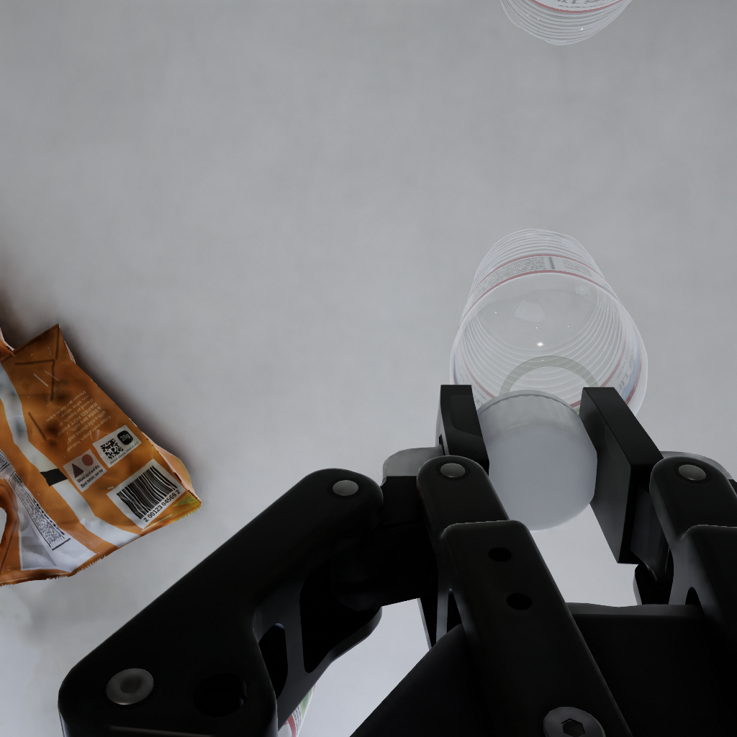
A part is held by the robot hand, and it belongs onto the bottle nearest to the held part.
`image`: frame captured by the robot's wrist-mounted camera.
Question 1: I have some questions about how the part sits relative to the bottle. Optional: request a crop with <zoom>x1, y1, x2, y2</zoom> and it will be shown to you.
<zoom>410, 250, 710, 550</zoom>
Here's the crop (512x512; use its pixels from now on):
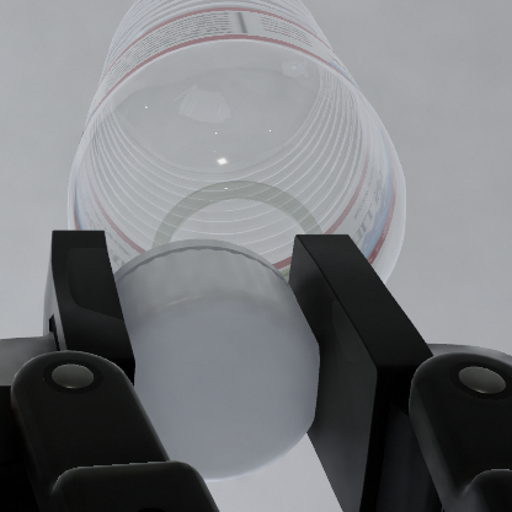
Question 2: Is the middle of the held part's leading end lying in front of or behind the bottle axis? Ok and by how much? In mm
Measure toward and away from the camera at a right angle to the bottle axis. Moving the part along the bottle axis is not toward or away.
In front, 7.7 mm
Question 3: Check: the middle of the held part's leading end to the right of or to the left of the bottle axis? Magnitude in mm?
Left, 7.5 mm
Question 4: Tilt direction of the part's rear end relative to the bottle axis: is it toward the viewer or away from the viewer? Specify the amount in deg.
Away, 6 degrees
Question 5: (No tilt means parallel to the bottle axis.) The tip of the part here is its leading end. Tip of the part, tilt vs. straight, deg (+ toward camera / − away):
6°
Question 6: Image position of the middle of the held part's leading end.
x=192, y=334
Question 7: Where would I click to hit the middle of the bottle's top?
x=238, y=267
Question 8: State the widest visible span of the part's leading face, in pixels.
215 px
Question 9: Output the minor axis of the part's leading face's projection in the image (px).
183 px
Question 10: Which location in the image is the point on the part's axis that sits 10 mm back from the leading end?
x=205, y=371
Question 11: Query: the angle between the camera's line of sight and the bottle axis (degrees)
20 degrees
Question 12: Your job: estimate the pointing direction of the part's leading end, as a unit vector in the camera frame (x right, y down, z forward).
[0.03, -0.37, 0.93]
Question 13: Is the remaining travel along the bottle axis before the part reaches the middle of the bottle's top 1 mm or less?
No
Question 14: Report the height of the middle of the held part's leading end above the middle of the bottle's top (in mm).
46.2 mm
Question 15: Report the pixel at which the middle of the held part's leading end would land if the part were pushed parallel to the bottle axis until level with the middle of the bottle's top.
x=189, y=227
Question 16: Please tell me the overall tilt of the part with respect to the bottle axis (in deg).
10 degrees
